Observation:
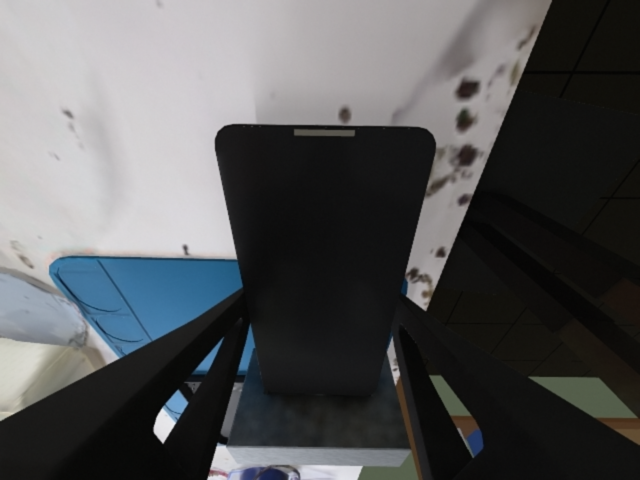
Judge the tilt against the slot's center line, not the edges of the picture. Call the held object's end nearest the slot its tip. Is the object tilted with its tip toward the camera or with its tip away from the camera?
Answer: It's tilted 4° with its tip toward the camera.
